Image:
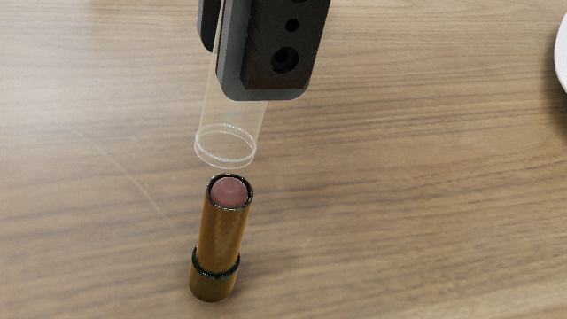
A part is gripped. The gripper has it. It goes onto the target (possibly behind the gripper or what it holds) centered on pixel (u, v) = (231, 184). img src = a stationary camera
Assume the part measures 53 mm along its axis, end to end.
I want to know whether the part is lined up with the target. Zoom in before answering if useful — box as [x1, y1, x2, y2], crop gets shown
[160, 70, 280, 190]
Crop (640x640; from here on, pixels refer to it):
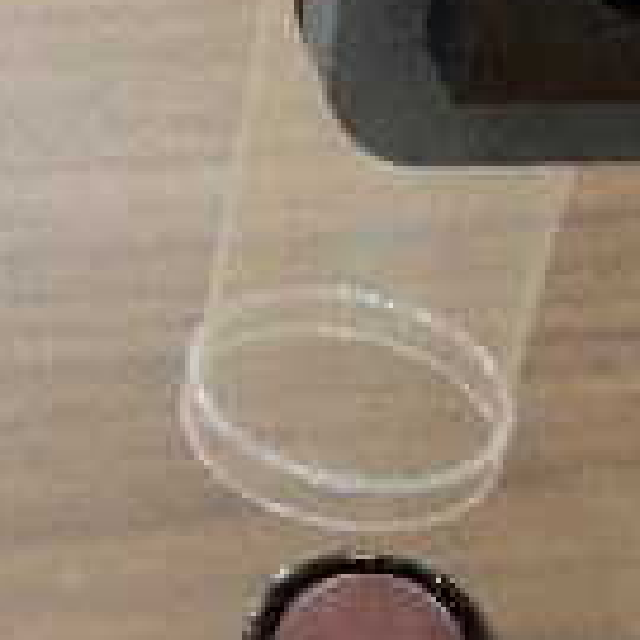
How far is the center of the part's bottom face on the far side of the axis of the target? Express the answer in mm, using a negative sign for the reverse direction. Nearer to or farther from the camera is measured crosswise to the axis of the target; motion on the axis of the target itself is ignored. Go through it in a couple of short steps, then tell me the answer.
Bottom at (343, 427), target at (379, 613)
Gap along the axis ≈ 9.5 mm
Pushed straight on, it lands at (323, 538)
Its miss has a component of 63.6 px farther from the camera
Scale that way ≈ 13.16 px/mm
Offset = 63.6 / 13.16 = 4.8 mm
Final answer: +4.8
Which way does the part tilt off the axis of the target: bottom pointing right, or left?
left
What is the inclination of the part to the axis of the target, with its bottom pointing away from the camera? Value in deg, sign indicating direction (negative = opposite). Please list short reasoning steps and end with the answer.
Bottom at (343, 427)
10 mm back along its center line: (376, 282)
If it were straight, that would be at (365, 299)
The difference has a component of 20.6 px farther from the camera
At about 12.86 px/mm, that's 20.6 / 12.86 = 1.6 mm
Its rear end leans asin(1.6 / 10) = 9° that way, so its bottom points closer to the camera
Final answer: -9
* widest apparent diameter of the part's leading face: 326 px
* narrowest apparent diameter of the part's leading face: 194 px
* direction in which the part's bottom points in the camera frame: [-0.25, 0.77, 0.59]
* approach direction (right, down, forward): [-0.21, 0.67, 0.72]
